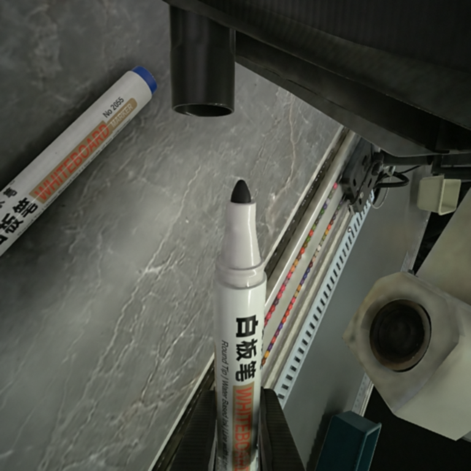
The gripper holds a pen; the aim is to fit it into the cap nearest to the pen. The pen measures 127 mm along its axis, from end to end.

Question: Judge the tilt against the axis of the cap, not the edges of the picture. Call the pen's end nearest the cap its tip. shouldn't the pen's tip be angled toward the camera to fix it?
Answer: no
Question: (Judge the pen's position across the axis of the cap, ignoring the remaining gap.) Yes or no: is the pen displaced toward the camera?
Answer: Yes
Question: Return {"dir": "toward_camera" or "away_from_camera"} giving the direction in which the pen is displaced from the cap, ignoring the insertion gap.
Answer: {"dir": "toward_camera"}
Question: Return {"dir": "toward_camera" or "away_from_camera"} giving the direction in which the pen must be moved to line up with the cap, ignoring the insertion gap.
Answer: {"dir": "away_from_camera"}
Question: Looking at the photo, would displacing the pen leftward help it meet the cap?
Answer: Yes
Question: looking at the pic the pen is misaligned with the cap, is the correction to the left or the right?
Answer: to the left
